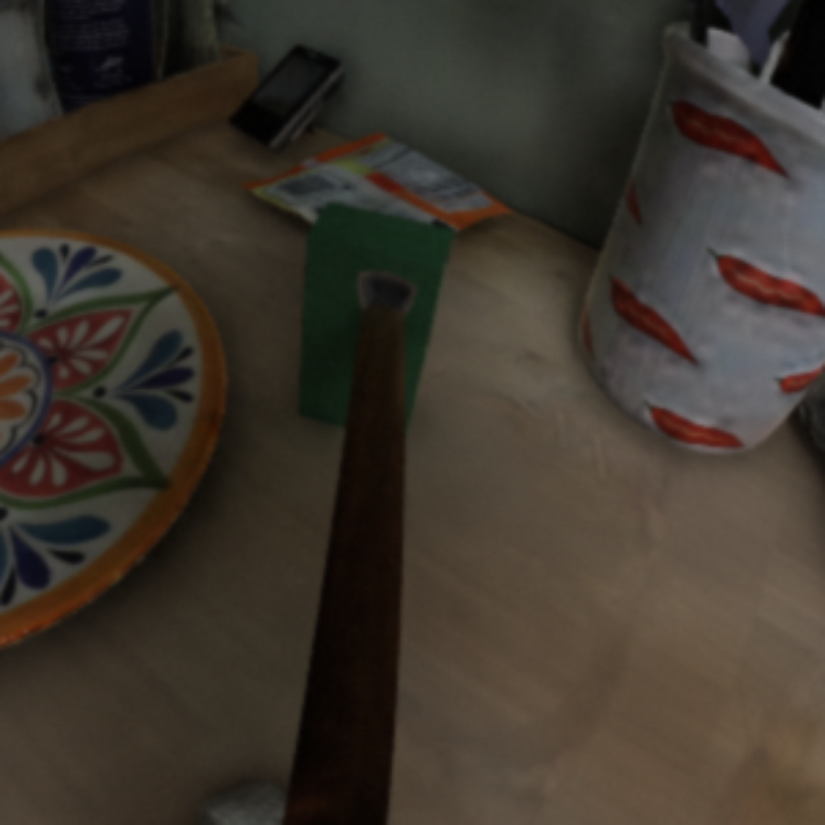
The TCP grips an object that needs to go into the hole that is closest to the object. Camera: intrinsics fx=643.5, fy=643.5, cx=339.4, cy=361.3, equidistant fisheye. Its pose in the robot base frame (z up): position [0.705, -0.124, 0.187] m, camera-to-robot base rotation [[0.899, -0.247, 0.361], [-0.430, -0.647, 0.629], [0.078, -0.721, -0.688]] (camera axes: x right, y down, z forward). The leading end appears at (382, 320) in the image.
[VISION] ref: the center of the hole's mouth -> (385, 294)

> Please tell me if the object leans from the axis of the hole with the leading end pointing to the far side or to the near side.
far side

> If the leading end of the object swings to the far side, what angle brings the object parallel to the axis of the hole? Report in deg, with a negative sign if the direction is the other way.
-12.8

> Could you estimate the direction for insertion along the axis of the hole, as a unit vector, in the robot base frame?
[0.67, 0.74, 0.00]

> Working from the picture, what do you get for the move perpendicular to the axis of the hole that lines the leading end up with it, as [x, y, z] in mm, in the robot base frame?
[-1.5, 1.4, 2.2]

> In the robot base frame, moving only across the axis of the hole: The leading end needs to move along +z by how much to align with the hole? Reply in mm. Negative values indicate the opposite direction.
2.2

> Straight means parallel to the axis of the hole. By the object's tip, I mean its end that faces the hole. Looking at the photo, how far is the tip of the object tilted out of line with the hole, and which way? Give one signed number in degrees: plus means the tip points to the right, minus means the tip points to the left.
-8.1°

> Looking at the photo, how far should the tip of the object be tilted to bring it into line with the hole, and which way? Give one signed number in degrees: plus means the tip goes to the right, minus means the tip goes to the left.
8.1°

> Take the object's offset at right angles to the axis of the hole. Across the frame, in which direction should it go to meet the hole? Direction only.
left

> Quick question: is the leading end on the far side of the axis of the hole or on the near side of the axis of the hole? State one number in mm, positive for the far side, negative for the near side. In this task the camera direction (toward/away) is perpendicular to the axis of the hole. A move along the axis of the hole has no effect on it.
1.8

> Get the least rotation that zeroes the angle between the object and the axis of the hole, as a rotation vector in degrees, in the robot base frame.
[8, -7, -10]
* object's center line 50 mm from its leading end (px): (375, 405)
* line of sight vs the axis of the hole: 37.9°
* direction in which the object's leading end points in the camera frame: [0.09, -0.53, 0.84]
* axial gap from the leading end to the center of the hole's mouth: 11.9 mm
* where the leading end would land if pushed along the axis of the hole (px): (390, 301)
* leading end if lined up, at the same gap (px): (377, 314)
